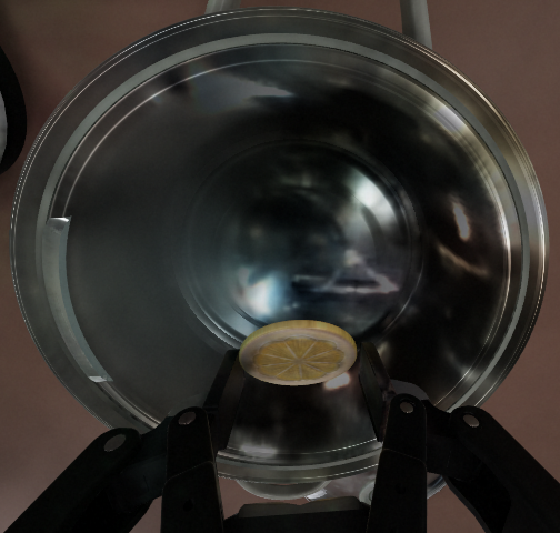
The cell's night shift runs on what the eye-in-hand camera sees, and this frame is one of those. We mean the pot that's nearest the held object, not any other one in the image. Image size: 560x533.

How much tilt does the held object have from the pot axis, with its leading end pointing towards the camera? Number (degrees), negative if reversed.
20

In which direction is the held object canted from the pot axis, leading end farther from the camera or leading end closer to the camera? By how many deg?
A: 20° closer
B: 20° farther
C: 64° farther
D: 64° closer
A

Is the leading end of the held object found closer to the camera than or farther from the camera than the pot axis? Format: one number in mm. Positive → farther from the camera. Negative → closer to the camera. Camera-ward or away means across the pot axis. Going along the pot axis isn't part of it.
12

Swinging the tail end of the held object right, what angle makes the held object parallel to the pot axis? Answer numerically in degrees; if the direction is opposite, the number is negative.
-2

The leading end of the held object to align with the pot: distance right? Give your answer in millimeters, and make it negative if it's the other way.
-1

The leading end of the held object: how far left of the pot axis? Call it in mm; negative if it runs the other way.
-1
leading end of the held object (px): (299, 352)
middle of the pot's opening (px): (298, 320)
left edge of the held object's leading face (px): (240, 354)
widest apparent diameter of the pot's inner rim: 434 px
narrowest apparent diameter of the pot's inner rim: 381 px
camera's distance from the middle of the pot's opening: 14.0 cm
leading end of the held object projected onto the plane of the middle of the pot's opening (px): (299, 339)
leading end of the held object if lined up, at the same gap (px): (297, 332)
